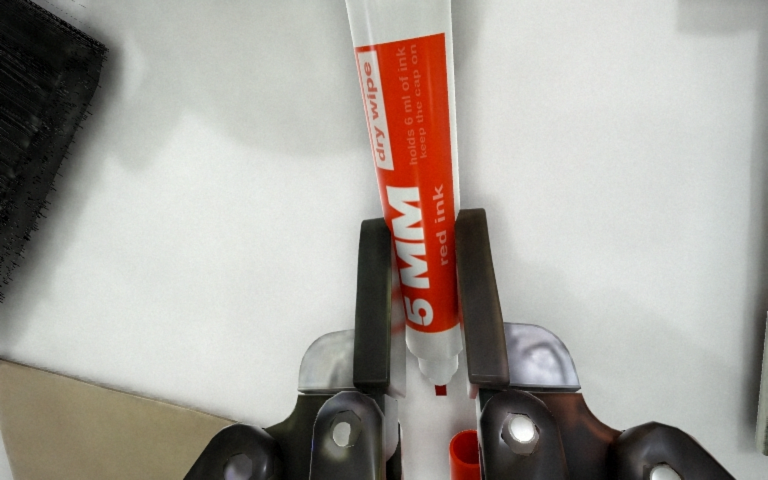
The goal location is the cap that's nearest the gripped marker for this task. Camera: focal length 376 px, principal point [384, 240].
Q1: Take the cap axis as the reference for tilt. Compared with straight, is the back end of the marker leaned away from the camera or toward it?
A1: Toward the camera
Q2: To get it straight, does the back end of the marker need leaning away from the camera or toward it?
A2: Away from the camera
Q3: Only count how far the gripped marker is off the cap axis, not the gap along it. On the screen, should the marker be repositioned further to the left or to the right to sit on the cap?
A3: It should be repositioned further to the right.
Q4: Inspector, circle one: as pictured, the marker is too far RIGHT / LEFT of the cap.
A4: Left
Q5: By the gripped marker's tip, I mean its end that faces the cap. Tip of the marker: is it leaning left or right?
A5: Left.
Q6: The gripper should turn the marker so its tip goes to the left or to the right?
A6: So the tip goes to the right.
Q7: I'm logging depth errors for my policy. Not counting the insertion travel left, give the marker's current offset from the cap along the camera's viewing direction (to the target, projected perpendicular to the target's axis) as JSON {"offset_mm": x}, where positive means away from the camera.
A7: {"offset_mm": -2}
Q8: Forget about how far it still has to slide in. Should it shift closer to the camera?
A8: No
